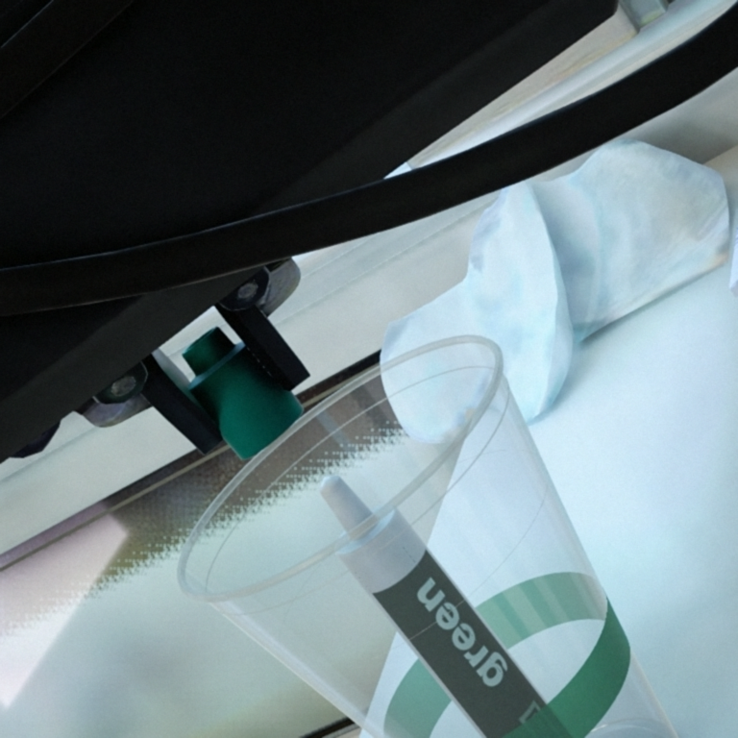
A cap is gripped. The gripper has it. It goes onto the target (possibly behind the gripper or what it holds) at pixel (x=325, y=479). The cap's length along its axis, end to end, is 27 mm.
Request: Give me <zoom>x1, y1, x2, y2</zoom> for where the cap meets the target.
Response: <zoom>150, 270, 440, 560</zoom>
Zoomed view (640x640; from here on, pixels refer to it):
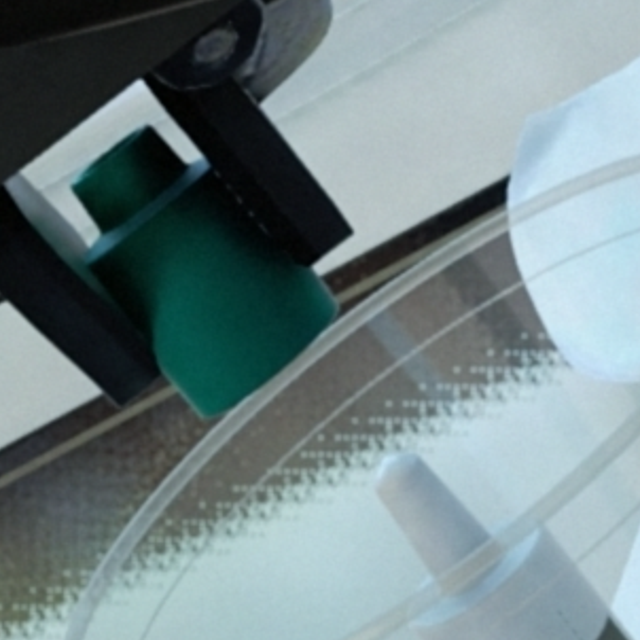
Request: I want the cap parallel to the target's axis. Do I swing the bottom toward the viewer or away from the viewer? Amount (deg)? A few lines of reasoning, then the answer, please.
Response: If it were straight, the cap would be seen about 74° from end-on
It's seen about 81° from end-on
Its upper end leans 81 - 74 = 7° away from the viewer, so its bottom points toward the viewer
=> away, 7°
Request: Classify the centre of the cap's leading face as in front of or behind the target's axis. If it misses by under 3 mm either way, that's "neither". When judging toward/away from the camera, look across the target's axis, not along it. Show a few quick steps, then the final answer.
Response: Bottom at (273, 364), target at (387, 461)
Gap along the axis ≈ 17.2 mm
Pushed straight on, it lands at (372, 490)
Its miss has a component of 14.2 px toward the viewer
Scale that way ≈ 3.02 px/mm
Offset = 14.2 / 3.02 = 4.7 mm
=> in front
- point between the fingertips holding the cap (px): (192, 256)
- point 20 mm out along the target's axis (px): (273, 315)
